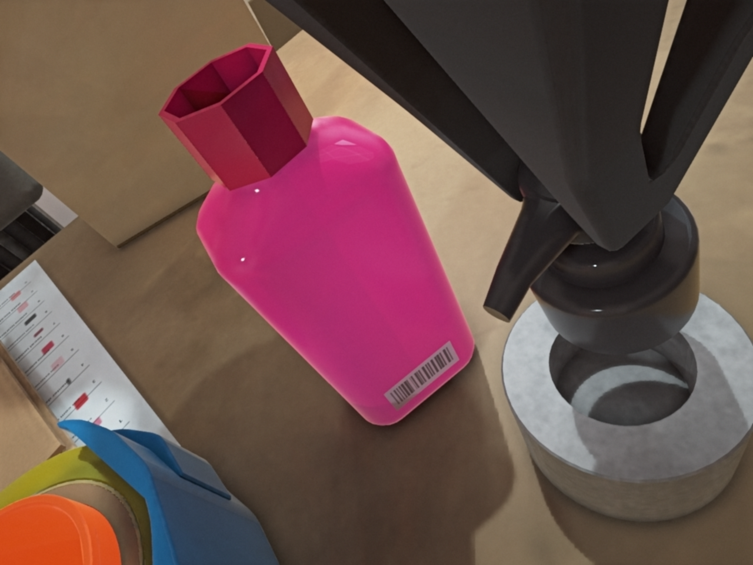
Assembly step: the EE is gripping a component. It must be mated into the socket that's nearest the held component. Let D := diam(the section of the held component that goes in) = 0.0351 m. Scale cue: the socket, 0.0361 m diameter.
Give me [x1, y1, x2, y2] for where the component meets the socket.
[433, 180, 753, 500]
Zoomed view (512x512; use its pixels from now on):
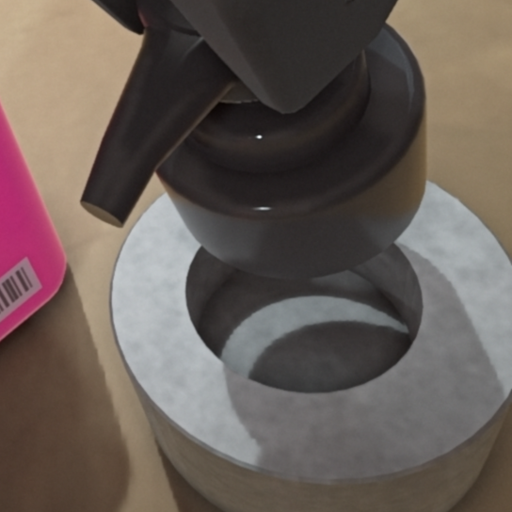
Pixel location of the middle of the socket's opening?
(296, 291)
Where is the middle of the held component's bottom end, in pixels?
(290, 172)
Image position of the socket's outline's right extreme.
(422, 294)
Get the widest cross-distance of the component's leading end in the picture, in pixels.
254
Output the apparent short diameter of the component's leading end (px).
201
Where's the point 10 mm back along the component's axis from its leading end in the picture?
(281, 140)
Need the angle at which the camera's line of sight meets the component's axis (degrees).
28
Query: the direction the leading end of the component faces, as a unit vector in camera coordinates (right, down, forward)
[0.50, 0.47, 0.73]
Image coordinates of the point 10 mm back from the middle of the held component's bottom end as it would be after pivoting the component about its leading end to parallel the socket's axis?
(288, 131)
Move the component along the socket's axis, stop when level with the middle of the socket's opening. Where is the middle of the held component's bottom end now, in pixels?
(294, 252)
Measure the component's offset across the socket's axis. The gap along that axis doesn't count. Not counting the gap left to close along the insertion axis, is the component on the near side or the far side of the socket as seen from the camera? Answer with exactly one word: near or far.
far
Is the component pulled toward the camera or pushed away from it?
pushed
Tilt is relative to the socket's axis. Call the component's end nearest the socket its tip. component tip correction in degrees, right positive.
-6
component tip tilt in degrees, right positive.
6
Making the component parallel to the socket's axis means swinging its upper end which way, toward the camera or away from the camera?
away
